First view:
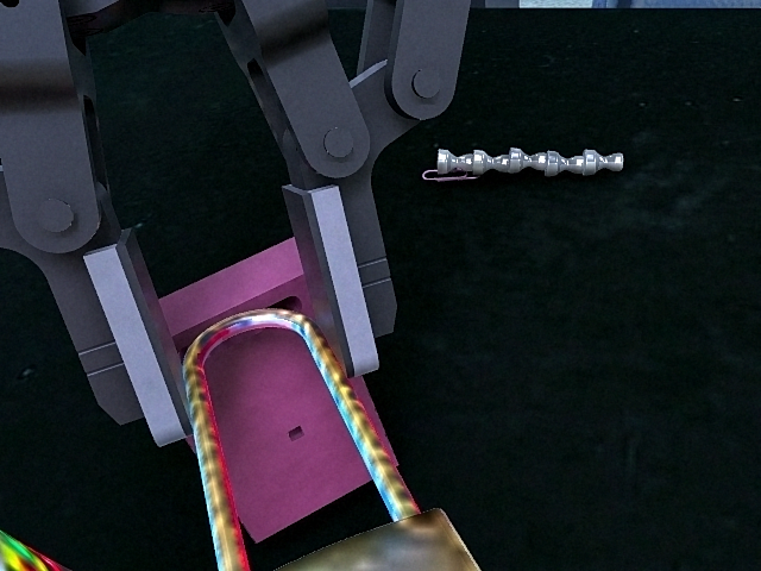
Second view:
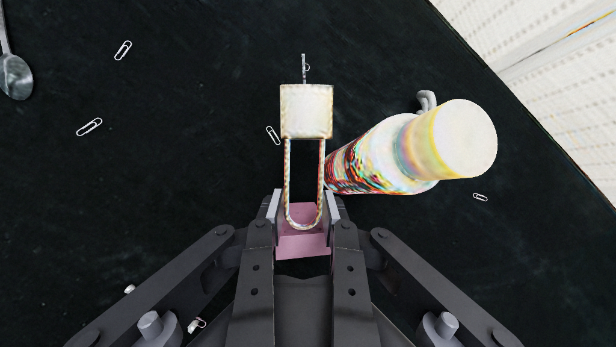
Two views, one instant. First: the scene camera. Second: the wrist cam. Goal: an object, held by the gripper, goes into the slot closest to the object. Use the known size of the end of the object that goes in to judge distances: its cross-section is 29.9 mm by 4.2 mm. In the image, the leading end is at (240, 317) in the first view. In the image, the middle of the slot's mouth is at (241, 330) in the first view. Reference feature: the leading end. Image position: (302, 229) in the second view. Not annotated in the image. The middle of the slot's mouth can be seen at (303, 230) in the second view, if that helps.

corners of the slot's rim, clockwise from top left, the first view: (174, 351), (297, 292), (305, 310), (184, 368)
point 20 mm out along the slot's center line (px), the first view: (260, 376)
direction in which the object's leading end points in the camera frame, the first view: [-0.39, -0.46, 0.80]
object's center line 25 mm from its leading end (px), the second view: (302, 198)
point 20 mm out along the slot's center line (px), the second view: (303, 207)
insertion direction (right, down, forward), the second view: [-0.01, 0.98, 0.18]
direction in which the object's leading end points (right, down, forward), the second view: [0.00, 0.99, 0.14]
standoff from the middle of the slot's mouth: 3 mm
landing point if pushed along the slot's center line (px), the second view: (302, 233)
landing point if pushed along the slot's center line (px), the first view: (237, 310)

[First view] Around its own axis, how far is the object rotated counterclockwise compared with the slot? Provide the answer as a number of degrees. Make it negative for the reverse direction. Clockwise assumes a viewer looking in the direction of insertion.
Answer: -10.4

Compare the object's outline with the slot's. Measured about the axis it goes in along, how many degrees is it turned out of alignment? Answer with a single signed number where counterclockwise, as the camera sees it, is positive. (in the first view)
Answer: -10.4 degrees

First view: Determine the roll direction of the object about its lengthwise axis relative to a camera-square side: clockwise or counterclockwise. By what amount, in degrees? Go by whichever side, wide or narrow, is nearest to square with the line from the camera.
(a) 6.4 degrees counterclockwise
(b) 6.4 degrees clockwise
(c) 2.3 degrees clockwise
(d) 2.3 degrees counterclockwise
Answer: b

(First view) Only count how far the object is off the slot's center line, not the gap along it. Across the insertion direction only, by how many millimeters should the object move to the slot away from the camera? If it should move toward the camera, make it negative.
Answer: +5 mm

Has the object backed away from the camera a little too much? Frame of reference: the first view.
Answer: No

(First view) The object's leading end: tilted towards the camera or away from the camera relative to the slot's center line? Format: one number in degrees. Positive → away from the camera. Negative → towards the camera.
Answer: -2.3

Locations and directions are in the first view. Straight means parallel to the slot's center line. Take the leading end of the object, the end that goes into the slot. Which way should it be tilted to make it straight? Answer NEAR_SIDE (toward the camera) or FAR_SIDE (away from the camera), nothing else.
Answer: FAR_SIDE
